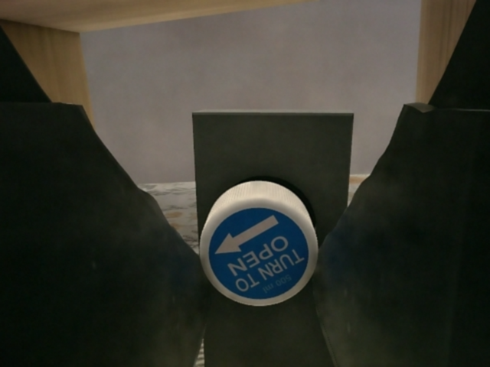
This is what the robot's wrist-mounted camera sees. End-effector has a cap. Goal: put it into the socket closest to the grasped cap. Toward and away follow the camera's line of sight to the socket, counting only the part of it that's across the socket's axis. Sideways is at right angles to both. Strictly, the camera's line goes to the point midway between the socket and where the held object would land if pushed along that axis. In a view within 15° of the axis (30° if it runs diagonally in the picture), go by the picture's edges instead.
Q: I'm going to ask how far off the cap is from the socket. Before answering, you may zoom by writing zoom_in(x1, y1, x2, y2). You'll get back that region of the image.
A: zoom_in(140, 100, 340, 300)
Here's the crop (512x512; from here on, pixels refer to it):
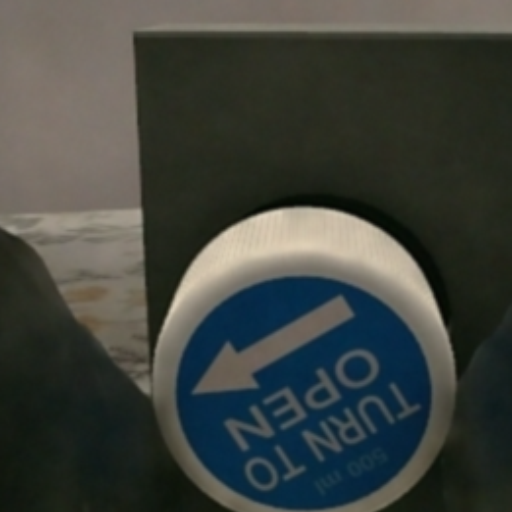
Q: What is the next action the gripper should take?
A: Swing the cap's tail end 9° to the left and 5° further from the camera, pivoting on its leading end. Move the cap 0.9 mm to the right and 1.5 mm further from the camera. Then push it straight in.
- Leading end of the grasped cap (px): [303, 336]
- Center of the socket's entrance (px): [320, 317]
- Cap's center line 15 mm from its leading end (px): [302, 395]
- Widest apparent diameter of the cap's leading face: 268 px
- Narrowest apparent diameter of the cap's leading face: 249 px
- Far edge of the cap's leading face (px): [256, 448]
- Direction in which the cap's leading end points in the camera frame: [0.04, -0.25, 0.97]
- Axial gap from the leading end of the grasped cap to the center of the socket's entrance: 10.1 mm
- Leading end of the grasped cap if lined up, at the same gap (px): [306, 350]
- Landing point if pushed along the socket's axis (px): [318, 304]
